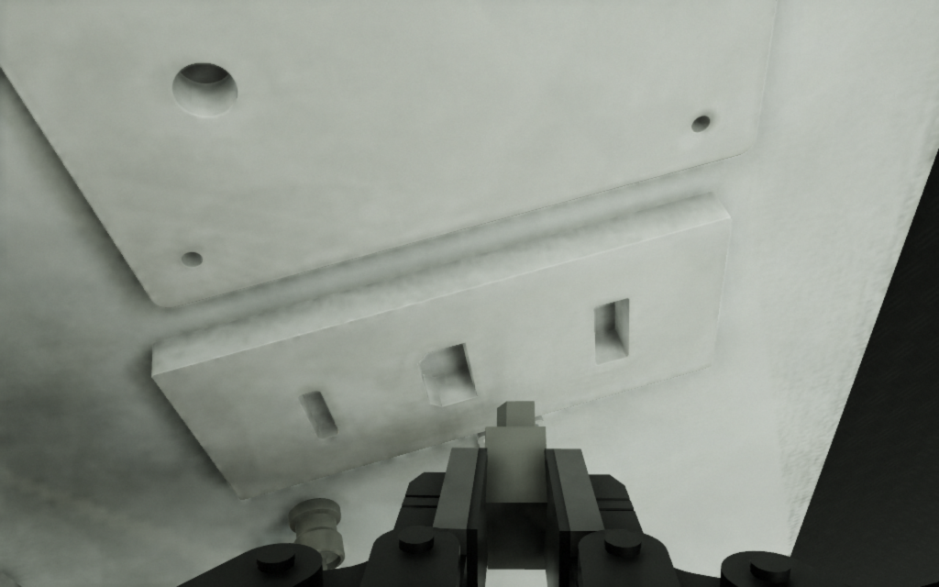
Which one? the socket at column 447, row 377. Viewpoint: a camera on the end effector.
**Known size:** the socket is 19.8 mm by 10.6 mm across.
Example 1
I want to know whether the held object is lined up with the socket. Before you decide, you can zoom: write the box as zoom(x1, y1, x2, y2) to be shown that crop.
zoom(300, 237, 650, 587)
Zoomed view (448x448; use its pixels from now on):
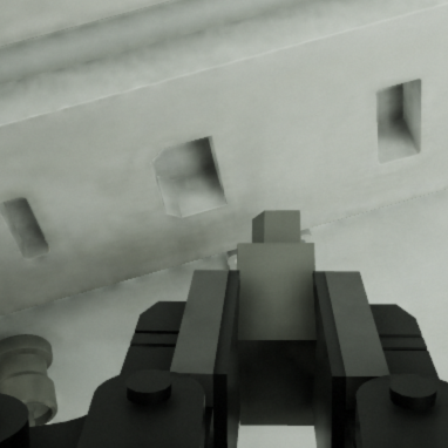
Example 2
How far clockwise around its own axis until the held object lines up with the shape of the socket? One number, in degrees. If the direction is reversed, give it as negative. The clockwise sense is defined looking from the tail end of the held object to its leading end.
-6
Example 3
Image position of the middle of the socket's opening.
(189, 180)
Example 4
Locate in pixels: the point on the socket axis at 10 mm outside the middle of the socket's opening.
(202, 228)
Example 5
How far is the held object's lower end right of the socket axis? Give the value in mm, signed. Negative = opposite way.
10.8
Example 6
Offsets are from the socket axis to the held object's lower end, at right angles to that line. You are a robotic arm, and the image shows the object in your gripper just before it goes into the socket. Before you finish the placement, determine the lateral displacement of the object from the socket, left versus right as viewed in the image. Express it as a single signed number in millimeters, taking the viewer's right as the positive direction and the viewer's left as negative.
+10.8 mm
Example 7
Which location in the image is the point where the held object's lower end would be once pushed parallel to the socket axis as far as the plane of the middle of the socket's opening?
(256, 183)
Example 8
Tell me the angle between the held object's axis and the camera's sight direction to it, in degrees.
48
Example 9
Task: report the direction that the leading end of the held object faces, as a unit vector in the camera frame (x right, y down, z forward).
[0.04, -0.63, 0.77]
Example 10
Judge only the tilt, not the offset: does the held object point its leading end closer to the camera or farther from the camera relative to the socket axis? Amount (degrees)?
11 degrees farther
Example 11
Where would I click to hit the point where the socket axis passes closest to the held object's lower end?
(207, 244)
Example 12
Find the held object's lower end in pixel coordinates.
(276, 245)
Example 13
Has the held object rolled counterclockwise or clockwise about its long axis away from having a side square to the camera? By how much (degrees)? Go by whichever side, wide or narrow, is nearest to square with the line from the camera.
1 degree counterclockwise
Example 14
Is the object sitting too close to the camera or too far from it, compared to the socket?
Too far
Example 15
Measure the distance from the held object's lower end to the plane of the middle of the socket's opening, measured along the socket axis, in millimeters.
13.1
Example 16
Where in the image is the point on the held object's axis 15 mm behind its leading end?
(277, 319)
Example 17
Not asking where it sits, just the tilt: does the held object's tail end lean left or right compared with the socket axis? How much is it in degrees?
14 degrees left
